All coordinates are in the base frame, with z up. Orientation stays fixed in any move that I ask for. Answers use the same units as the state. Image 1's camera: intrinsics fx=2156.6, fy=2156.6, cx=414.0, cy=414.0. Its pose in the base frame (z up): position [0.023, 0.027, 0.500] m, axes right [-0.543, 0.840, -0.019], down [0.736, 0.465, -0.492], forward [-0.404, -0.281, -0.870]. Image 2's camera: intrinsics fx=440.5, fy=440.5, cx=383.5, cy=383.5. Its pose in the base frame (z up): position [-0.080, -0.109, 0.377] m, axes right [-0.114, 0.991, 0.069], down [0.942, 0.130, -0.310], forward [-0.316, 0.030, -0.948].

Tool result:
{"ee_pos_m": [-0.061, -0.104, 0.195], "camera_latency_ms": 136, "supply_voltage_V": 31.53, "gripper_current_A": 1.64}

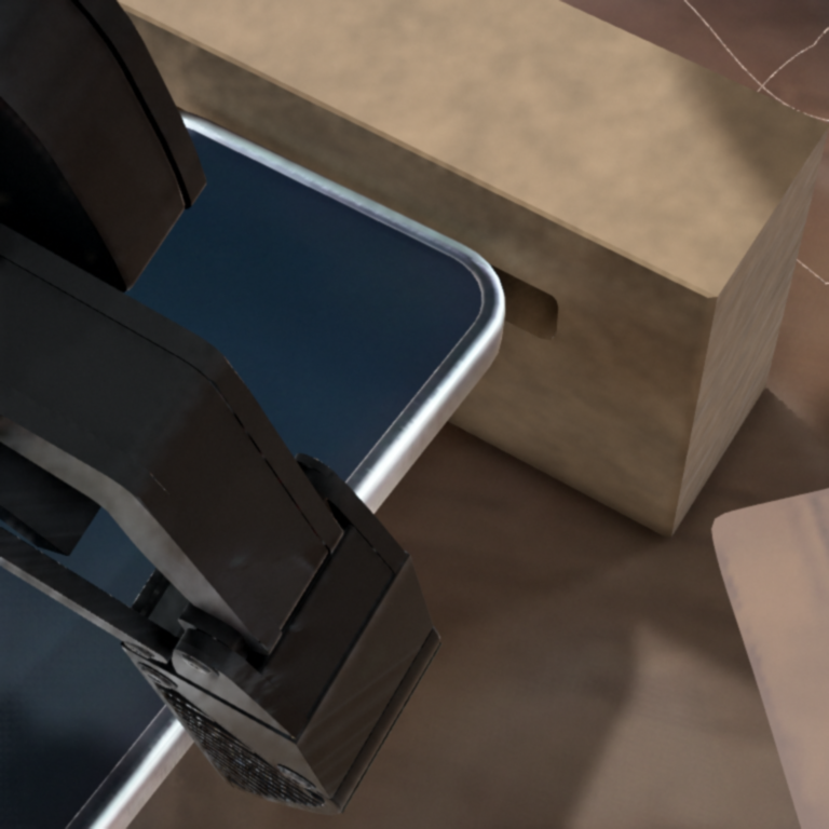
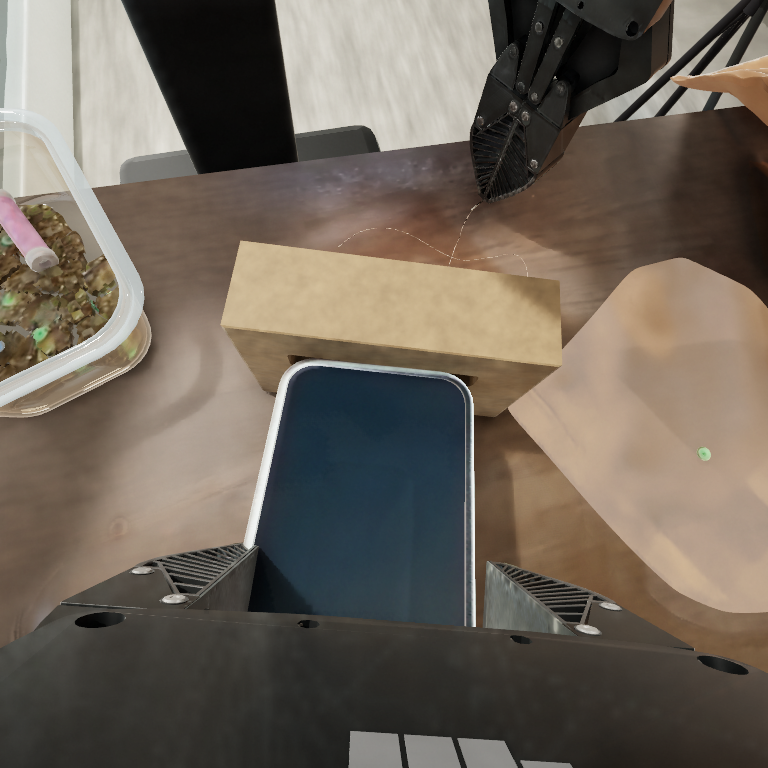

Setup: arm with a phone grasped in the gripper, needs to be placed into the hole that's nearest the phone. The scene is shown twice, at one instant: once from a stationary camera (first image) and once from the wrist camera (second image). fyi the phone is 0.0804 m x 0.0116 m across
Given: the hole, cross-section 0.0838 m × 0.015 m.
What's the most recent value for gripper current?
1.64 A

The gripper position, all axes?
[-0.061, -0.104, 0.195]
